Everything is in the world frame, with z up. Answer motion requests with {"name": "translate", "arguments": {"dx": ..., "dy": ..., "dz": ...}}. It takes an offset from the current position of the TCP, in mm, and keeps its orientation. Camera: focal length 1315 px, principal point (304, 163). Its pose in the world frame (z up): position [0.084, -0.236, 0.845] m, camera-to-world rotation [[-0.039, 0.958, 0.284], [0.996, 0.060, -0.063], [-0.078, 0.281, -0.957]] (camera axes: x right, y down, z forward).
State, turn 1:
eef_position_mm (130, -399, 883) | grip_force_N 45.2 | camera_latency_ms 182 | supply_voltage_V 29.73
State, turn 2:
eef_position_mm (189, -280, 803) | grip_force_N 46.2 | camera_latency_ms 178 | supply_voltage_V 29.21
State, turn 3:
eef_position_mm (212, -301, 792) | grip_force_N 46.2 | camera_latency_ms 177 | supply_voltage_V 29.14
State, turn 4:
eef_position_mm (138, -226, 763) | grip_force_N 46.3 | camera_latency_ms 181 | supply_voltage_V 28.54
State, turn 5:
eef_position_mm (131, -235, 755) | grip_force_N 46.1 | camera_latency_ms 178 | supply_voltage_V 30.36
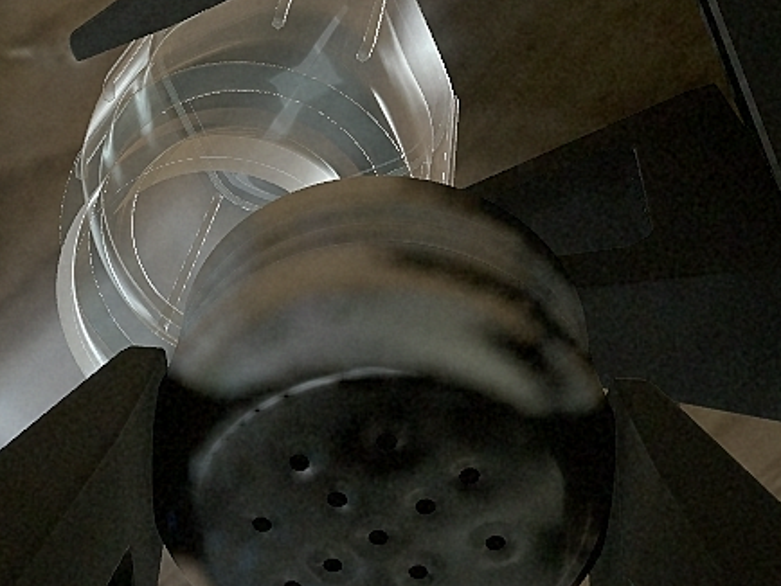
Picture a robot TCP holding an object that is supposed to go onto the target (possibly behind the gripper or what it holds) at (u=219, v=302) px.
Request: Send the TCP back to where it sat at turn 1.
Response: {"name": "translate", "arguments": {"dx": -1, "dy": -164, "dz": 128}}

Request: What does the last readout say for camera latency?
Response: 178 ms
